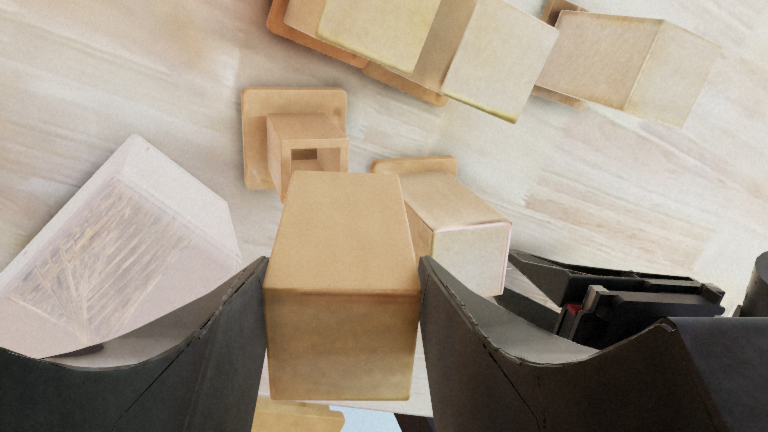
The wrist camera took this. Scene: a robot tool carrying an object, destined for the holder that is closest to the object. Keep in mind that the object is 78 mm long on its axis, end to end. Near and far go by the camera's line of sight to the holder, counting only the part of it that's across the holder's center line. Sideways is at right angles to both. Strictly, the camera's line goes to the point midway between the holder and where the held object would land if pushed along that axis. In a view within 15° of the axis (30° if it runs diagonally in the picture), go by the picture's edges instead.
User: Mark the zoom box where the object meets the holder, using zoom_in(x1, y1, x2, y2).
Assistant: zoom_in(210, 60, 560, 410)
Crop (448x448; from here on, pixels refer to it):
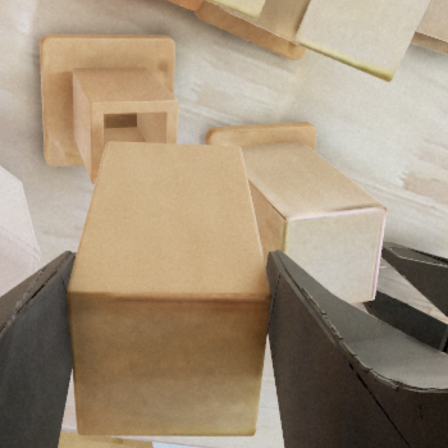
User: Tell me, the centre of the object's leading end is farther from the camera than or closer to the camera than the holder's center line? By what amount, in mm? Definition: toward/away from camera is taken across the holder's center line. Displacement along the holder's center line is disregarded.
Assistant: 12 mm farther
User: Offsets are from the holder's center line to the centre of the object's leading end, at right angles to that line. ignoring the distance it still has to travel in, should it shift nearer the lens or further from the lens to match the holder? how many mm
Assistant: nearer the lens, 12 mm
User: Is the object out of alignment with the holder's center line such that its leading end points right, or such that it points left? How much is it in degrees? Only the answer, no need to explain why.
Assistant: 15° right
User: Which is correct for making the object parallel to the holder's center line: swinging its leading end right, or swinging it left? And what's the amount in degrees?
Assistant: 15° left
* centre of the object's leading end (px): [172, 203]
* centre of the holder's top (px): [135, 142]
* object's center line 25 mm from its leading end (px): [172, 243]
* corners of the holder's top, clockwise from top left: [89, 101], [179, 99], [176, 180], [91, 185]
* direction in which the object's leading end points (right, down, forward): [-0.06, -0.47, 0.88]
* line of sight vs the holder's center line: 22°
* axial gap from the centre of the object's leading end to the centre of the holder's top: 31 mm
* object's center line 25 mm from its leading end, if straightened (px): [194, 237]
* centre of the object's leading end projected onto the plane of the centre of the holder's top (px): [151, 168]
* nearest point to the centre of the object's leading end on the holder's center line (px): [155, 174]
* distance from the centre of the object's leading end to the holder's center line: 12 mm
